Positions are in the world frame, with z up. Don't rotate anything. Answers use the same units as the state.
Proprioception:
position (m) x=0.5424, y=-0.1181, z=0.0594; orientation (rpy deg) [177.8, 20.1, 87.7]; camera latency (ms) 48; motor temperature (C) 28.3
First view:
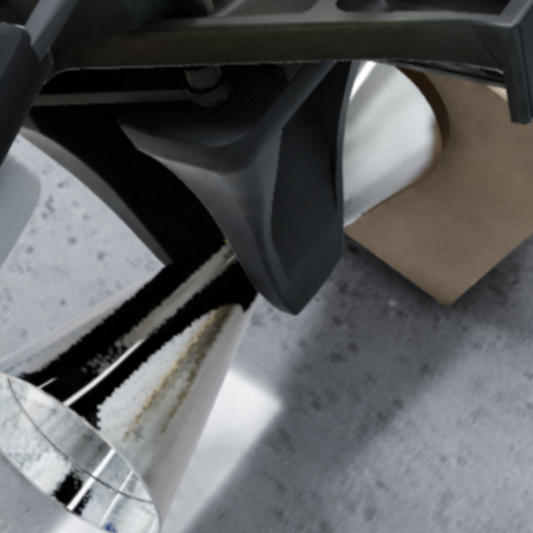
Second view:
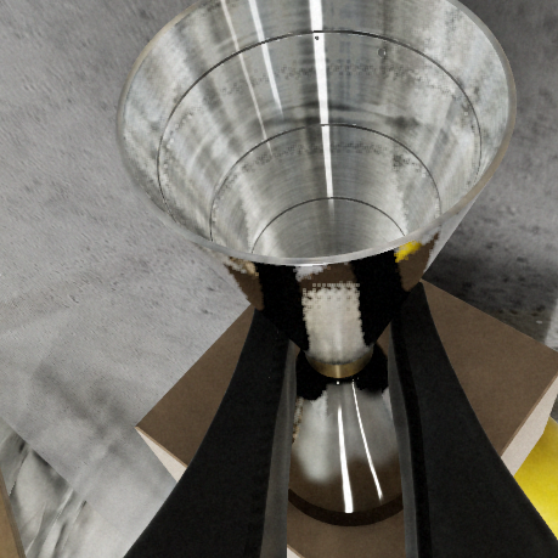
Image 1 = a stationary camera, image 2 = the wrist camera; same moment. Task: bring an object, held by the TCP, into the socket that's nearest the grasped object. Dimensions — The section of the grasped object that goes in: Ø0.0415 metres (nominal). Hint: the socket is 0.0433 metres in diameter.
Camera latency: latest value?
48 ms
